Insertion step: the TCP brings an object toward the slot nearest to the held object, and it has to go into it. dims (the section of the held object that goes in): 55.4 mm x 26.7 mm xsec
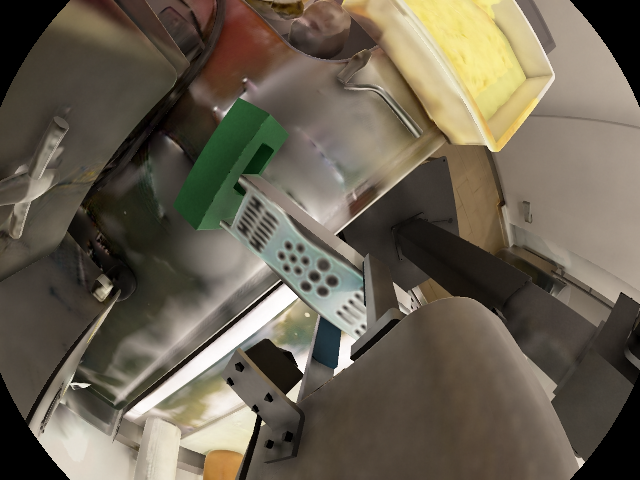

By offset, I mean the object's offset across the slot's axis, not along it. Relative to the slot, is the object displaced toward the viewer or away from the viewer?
Toward the viewer
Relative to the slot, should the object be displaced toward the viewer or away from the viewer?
Away from the viewer
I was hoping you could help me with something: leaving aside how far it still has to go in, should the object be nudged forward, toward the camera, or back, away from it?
back
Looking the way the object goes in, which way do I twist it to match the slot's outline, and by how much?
Clockwise, 15°
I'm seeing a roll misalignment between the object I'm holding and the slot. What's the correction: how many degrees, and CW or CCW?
15° CW
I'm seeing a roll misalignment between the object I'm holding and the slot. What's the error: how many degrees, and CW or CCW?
15° CCW
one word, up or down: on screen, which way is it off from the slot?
down
